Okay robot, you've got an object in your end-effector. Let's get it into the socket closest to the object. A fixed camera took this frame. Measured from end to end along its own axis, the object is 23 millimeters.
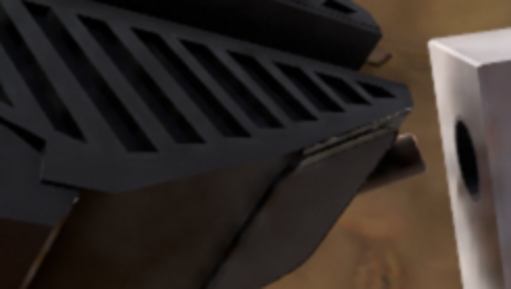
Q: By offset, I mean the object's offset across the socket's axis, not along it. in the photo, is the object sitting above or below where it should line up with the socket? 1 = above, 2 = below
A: 1
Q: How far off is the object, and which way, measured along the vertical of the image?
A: 2.0 mm toward the top
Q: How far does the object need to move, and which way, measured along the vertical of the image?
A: 2.0 mm toward the bottom
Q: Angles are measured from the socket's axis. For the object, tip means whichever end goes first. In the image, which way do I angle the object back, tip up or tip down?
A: Tip down
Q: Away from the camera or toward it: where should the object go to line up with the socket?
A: Toward it
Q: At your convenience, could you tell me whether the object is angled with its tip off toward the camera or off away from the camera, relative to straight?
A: Toward
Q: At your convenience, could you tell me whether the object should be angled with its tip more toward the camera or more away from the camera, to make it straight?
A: Away
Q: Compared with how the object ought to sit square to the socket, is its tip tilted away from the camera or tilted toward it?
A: Toward it
